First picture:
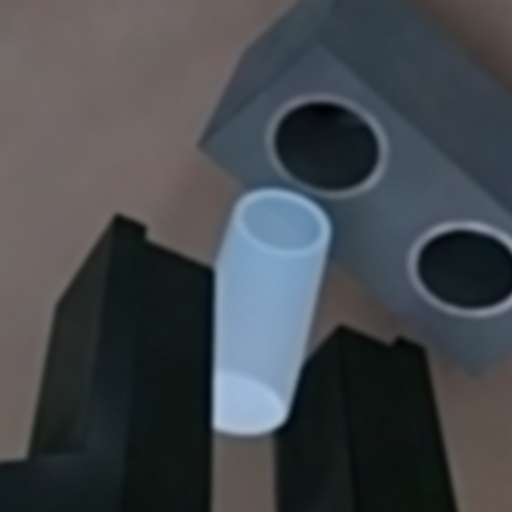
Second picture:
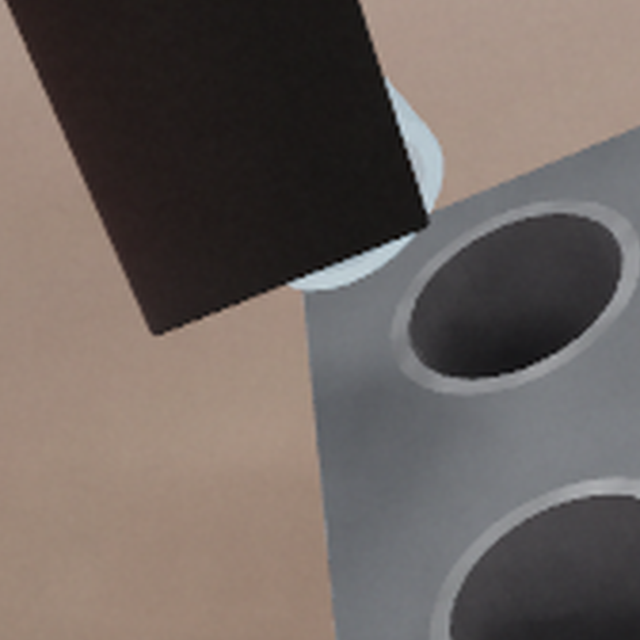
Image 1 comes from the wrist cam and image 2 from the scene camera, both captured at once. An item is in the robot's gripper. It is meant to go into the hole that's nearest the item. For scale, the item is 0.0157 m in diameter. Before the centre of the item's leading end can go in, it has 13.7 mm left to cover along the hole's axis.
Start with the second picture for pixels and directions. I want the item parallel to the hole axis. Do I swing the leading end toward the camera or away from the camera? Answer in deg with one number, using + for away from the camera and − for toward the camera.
-5
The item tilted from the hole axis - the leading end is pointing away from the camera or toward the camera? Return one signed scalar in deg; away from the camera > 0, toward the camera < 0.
5
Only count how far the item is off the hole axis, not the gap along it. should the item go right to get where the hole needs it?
yes
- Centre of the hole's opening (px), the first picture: (326, 147)
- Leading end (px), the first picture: (281, 223)
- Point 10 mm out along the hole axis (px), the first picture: (314, 184)
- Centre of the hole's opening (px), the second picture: (514, 294)
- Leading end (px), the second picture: (351, 203)
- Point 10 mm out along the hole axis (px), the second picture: (461, 198)
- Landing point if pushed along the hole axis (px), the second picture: (428, 333)
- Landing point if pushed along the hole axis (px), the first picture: (299, 172)
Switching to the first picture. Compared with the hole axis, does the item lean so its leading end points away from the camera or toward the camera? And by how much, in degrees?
Toward, 10°
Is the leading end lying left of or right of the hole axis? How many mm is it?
Left, 3 mm
